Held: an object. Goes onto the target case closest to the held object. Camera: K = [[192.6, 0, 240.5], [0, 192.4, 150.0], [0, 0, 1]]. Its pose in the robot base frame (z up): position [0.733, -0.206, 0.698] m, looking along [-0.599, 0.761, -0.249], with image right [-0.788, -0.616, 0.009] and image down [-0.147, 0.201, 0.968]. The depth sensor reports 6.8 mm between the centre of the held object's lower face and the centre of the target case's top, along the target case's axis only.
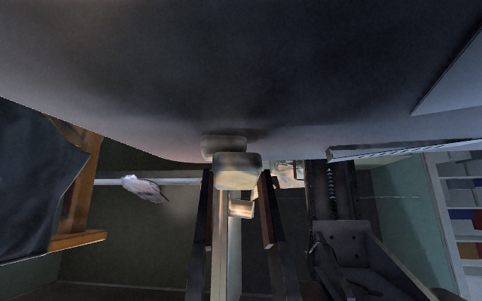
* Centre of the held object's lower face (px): x=235, y=164
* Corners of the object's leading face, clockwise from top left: x=212, y=150, x=262, y=151, x=254, y=176, x=213, y=175
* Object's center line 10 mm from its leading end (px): x=236, y=176
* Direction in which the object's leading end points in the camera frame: [-0.05, -0.80, 0.59]
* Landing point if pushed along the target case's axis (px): x=235, y=155
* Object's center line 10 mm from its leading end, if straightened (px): x=235, y=178
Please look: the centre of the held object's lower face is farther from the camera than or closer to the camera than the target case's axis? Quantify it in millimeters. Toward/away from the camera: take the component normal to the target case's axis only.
Can't tell exactly from this view: probably between 20.0 mm closer and 5.0 mm closer. I'd look again from closer, or from another side.
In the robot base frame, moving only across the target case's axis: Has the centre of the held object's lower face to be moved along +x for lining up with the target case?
Yes
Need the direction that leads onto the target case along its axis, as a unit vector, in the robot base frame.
[0.00, 0.00, -1.00]
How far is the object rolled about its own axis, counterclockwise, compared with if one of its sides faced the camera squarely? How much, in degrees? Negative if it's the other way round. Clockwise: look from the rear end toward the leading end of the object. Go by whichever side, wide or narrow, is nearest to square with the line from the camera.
-6
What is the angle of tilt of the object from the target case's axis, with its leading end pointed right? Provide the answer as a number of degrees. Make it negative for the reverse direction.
-1
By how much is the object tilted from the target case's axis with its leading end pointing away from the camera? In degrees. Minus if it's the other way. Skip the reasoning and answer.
22
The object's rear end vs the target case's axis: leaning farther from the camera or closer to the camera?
Closer
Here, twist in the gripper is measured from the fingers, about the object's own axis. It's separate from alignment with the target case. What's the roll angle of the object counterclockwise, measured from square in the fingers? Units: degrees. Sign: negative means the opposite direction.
0
